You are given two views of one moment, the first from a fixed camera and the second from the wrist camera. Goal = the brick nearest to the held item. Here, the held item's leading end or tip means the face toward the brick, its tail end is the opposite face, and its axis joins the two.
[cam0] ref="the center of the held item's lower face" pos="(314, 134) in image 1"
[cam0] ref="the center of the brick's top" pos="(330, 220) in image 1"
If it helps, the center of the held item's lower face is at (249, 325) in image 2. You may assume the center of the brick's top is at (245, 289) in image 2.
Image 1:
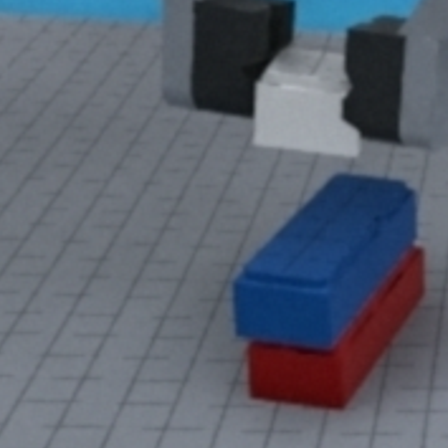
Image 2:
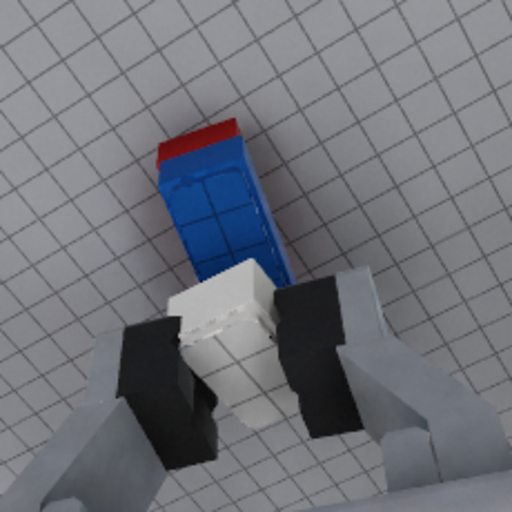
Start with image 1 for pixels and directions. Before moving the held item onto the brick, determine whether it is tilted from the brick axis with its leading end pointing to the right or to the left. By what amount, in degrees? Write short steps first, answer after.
Leading end at (314, 134)
10 mm back along its center line: (318, 73)
If it were straight, that would be at (311, 74)
The difference has a component of 6.2 px to the right
At about 6.47 px/mm, that's 6.2 / 6.47 = 1.0 mm
Its tail end leans asin(1.0 / 10) = 6° that way, so its leading end points to the left
Answer: Left, 6°
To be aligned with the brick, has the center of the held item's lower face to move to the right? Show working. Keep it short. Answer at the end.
Leading end at (314, 134), brick at (330, 220)
Gap along the axis ≈ 16.0 mm
Pushed straight on, it lands at (318, 226)
Its miss has a component of 12.3 px to the left
Scale that way ≈ 6.15 px/mm
Offset = 12.3 / 6.15 = 2.0 mm
Answer: Yes
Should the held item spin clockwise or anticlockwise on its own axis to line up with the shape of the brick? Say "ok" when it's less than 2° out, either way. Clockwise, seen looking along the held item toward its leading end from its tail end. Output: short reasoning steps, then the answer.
Across its leading end, its midline runs from (264, 128) to (364, 140)
Matched to the brick, that would run from (266, 126) to (361, 142)
So it's rolled about 13° anticlockwise
Answer: Clockwise
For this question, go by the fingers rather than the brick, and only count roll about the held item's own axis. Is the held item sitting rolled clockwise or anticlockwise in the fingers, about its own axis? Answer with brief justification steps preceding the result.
Across its leading end, its midline runs from (264, 128) to (364, 140)
Square in the fingers, that would run from (267, 125) to (361, 143)
So it's rolled about 14° anticlockwise
Answer: Anticlockwise
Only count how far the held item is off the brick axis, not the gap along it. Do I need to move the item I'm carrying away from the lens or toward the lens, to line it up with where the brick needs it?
I need to move it away from the lens.
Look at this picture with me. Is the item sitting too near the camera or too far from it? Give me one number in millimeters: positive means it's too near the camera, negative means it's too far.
+2.5 mm
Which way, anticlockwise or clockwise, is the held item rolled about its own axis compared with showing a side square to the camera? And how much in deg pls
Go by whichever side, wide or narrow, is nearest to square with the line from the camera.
Clockwise, 6°
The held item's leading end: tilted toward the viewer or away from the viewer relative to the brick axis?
Toward
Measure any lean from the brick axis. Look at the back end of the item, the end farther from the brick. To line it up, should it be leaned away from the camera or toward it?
Toward it
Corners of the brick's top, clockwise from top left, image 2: (163, 193), (240, 168), (319, 374), (250, 393)
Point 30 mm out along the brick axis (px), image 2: (252, 396)
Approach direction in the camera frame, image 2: [0.02, -0.49, 0.87]
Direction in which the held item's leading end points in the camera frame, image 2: [0.03, -0.61, 0.79]
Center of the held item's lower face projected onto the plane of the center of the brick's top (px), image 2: (245, 273)
